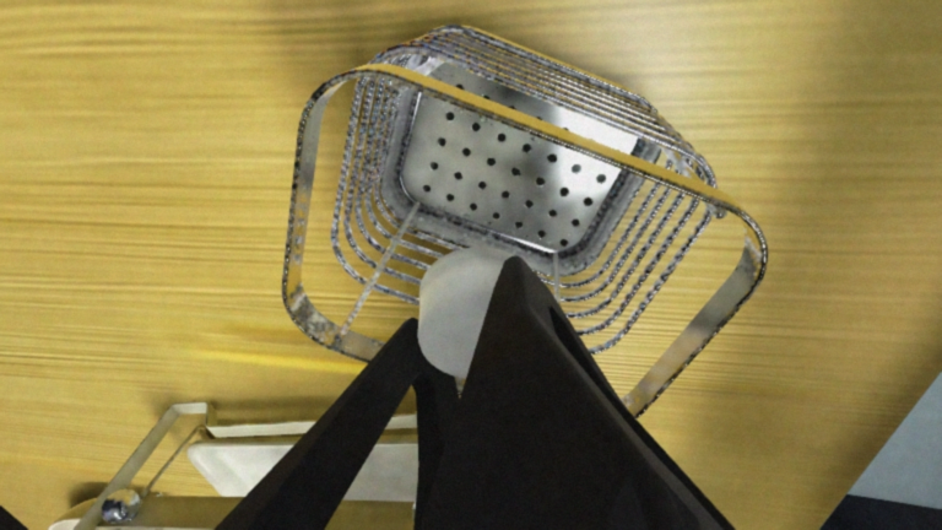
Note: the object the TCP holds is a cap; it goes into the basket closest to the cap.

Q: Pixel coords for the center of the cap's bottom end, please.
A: (478, 293)
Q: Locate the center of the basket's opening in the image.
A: (505, 230)
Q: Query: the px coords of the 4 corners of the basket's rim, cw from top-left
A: (370, 32), (738, 175), (597, 365), (329, 270)
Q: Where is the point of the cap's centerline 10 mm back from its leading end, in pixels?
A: (479, 319)
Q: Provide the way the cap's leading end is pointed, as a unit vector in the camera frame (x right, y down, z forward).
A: [-0.01, -0.61, 0.79]
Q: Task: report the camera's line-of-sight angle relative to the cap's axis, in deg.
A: 41
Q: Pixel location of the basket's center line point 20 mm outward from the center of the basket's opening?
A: (500, 266)
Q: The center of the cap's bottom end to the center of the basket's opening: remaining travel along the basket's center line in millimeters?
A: 19.6 mm
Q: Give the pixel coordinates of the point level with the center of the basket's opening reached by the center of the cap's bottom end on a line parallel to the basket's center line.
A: (485, 255)
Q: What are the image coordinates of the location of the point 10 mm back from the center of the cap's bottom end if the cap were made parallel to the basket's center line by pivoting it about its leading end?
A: (473, 316)
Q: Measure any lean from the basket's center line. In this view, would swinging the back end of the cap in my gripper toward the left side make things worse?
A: No
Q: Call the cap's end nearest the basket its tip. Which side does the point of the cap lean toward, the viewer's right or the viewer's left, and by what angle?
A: The viewer's left, 9°
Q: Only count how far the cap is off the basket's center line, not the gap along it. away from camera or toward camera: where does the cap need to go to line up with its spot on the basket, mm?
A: toward camera, 10.0 mm
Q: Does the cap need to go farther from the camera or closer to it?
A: Closer to the camera, by 10.0 mm.
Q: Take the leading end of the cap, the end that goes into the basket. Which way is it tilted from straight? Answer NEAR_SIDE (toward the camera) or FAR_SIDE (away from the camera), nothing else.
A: NEAR_SIDE
